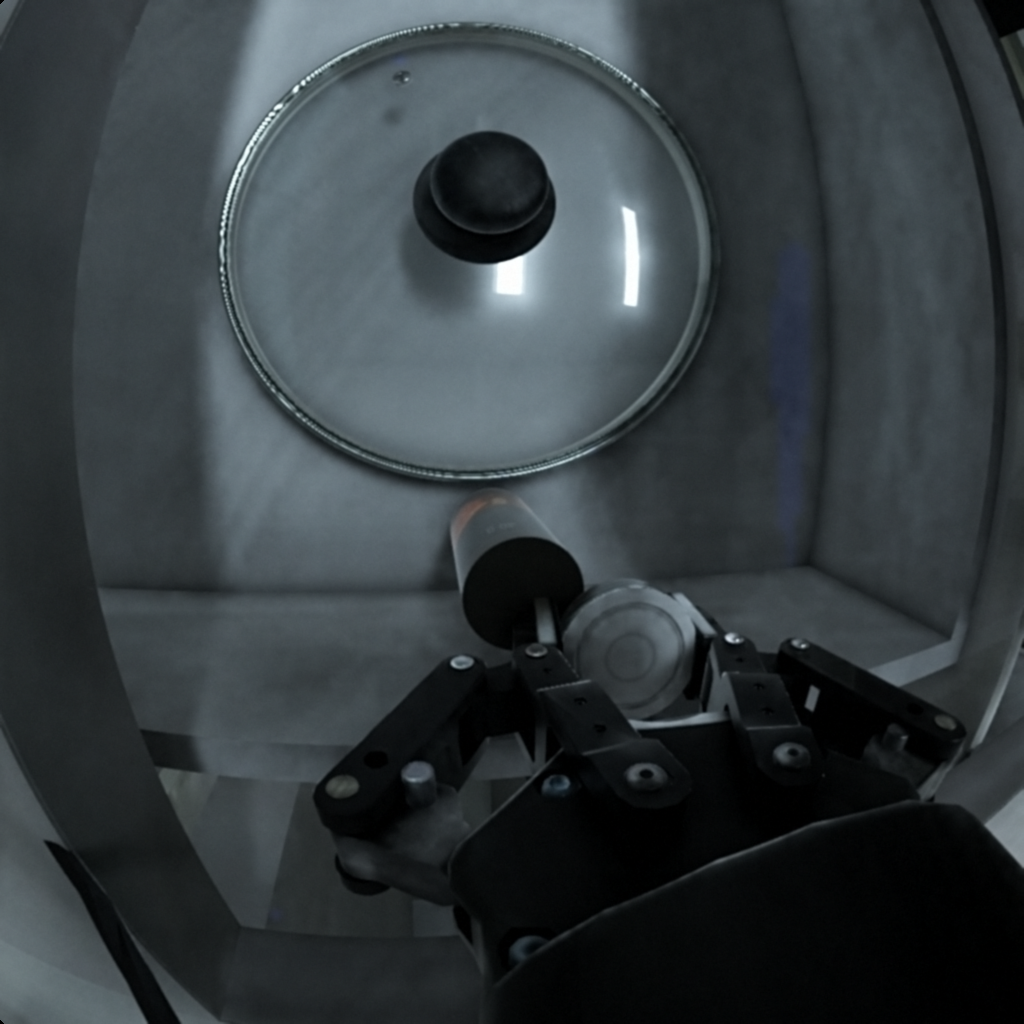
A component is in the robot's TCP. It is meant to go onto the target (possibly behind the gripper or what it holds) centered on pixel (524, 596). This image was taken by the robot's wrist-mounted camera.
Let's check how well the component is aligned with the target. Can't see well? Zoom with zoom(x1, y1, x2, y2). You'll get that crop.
zoom(370, 400, 840, 870)
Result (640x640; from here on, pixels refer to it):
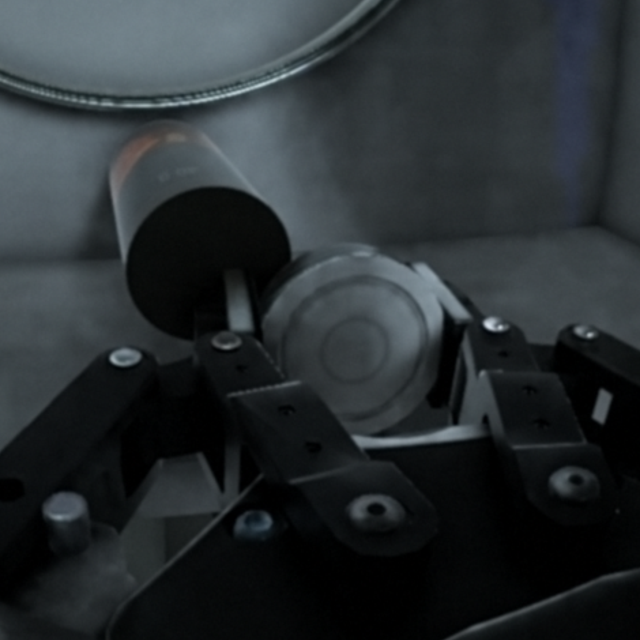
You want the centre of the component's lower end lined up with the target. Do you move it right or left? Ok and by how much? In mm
25.5 mm left
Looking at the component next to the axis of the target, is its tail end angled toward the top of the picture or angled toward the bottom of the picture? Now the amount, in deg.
9.9° up
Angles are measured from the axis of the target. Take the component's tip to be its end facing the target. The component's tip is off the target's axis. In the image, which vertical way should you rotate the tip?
Up
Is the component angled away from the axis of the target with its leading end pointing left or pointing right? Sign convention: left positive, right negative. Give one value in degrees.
-7.9
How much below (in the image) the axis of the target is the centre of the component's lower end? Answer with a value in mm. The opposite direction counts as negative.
8.8
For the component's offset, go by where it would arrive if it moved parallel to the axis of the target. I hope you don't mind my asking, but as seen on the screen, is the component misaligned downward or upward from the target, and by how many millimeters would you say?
Downward, 8.8 mm
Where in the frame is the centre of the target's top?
[210, 267]
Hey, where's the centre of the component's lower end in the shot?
[341, 332]
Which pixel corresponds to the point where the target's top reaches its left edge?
[125, 272]
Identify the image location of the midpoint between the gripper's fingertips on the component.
[320, 297]
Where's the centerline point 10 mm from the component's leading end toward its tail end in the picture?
[351, 346]
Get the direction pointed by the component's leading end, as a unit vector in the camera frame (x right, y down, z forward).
[-0.02, -0.06, 1.00]
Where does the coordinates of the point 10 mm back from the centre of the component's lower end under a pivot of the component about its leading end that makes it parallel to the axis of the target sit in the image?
[357, 353]
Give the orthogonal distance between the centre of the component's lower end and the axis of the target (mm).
26.9
